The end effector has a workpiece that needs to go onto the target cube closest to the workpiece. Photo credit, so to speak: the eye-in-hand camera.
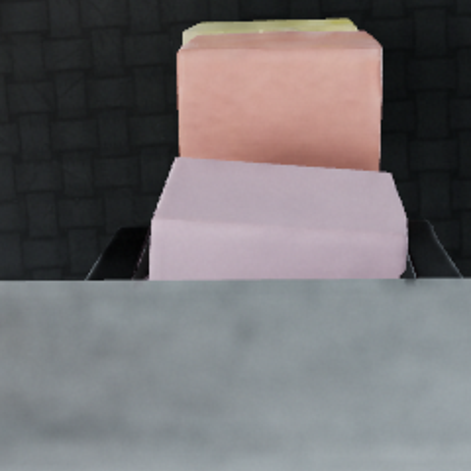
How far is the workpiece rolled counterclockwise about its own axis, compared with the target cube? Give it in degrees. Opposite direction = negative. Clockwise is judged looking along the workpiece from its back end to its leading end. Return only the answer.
-6

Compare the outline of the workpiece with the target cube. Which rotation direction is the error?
Clockwise

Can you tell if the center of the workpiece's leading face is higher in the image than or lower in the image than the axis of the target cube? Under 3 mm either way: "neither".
lower

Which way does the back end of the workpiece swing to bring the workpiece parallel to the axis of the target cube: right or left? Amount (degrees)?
1° left

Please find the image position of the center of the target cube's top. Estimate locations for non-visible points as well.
(280, 149)

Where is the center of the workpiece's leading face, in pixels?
(274, 266)

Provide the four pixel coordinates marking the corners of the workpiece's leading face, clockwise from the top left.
(174, 155), (392, 171), (371, 372), (163, 355)

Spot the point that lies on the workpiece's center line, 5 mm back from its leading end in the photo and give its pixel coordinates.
(274, 276)

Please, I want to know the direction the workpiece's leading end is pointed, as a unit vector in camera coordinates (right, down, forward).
[0.06, -0.25, 0.97]

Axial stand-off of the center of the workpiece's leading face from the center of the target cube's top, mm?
Hard to tell when looking along the axis: probably 11 to 32 mm. A look from the side would help.

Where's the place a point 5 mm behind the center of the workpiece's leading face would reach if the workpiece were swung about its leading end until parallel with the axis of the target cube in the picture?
(273, 274)

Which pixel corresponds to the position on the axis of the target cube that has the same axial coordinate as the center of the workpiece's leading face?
(278, 164)

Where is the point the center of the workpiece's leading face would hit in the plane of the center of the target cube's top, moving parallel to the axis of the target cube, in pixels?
(276, 243)

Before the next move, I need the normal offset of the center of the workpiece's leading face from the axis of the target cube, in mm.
16.4
